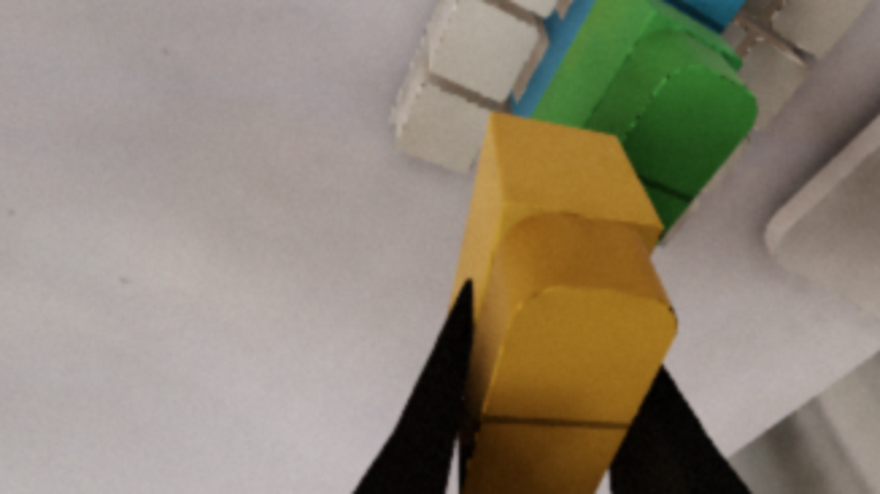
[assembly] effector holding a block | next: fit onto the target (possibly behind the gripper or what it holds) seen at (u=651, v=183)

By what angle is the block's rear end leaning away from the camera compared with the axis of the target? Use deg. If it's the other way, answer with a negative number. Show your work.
If it were straight, the block would be seen about 40° from end-on
It's seen about 35° from end-on
Its rear end leans 40 - 35 = 5° toward the camera, so its leading end points away from the camera
Final answer: -5

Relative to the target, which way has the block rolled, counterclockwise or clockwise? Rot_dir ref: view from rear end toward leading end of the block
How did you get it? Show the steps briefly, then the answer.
Across its leading end, its midline runs from [464, 230] to [580, 246]
Matched to the target, that would run from [469, 218] to [574, 257]
So it's rolled about 14° counterclockwise
Final answer: counterclockwise

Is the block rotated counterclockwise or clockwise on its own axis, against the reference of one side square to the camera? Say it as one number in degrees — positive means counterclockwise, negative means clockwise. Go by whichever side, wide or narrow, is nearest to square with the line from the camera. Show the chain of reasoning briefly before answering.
Across its leading end, its midline runs from [464, 230] to [580, 246]
Square to the camera, that would run from [465, 248] to [582, 228]
So it's rolled about 22° clockwise
Final answer: -22

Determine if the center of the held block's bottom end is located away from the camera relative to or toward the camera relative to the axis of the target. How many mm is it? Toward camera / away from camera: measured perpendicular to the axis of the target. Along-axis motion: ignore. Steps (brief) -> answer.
Leading end at [523, 238], target at [651, 183]
Gap along the axis ≈ 3.5 mm
Pushed straight on, it lands at [522, 229]
Its miss has a component of 3.8 px away from the camera
Scale that way ≈ 3.14 px/mm
Offset = 3.8 / 3.14 = 1.2 mm
Final answer: 1.2 mm away

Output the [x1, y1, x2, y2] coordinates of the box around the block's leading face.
[445, 110, 618, 334]

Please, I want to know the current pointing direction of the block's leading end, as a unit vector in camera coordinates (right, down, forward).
[-0.15, -0.62, 0.77]

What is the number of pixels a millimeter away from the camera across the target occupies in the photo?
3.2

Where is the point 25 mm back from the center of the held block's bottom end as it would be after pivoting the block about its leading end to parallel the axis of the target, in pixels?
[537, 311]
